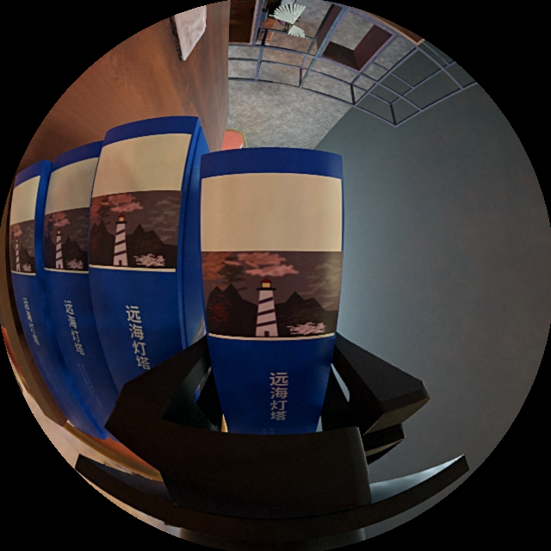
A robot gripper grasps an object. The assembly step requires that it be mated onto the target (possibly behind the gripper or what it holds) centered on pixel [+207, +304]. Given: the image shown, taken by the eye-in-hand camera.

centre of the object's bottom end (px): (241, 333)
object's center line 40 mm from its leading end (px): (290, 333)
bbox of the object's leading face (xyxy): [200, 154, 254, 475]
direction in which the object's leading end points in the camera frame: [-1.00, 0.00, -0.02]
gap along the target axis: 28.3 mm
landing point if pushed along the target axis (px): (206, 331)
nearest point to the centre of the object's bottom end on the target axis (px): (241, 305)

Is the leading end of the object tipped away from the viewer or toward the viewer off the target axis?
away

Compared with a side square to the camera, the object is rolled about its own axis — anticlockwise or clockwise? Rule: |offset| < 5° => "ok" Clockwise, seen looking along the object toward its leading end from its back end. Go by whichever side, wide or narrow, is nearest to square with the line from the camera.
anticlockwise

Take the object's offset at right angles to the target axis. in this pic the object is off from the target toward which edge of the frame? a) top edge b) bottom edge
b

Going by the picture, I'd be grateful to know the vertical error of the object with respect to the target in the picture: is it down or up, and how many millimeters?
Down, 22.5 mm

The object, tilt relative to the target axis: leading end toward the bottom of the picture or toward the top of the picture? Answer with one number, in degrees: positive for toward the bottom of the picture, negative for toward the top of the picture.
+0.7

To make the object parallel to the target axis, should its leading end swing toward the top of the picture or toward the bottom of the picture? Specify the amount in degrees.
up, 0.7°
